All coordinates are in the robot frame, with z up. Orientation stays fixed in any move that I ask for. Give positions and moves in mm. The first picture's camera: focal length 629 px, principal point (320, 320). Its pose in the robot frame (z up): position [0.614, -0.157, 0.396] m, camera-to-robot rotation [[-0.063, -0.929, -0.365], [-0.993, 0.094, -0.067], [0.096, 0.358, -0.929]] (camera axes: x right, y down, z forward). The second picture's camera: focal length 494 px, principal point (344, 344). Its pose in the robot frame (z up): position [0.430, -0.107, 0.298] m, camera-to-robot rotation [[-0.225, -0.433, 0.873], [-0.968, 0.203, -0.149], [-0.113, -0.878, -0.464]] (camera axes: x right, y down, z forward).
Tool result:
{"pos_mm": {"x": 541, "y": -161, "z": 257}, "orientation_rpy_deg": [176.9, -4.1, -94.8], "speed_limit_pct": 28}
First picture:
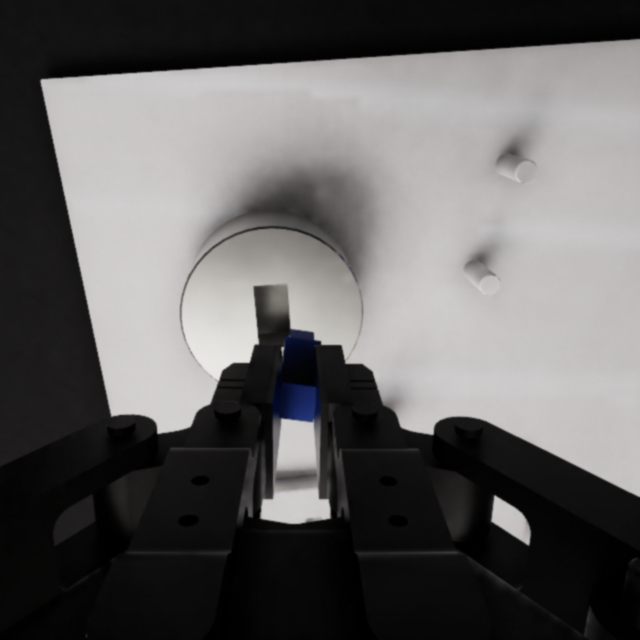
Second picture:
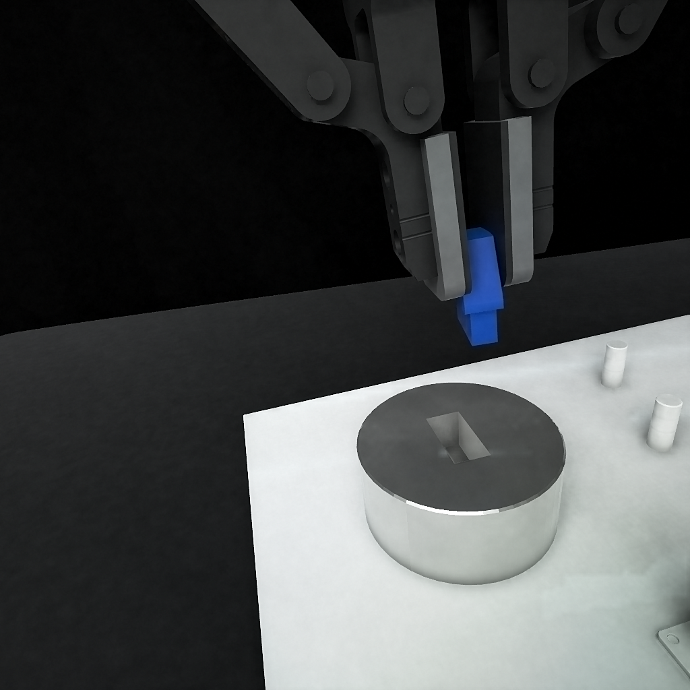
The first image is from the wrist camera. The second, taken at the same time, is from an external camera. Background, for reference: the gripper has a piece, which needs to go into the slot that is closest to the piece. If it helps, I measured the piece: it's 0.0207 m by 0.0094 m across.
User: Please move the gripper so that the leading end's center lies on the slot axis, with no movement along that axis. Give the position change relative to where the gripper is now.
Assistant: {"x": 0, "y": 6, "z": 0}
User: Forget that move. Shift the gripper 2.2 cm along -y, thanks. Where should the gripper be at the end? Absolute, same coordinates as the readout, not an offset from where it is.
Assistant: {"x": 541, "y": -183, "z": 257}
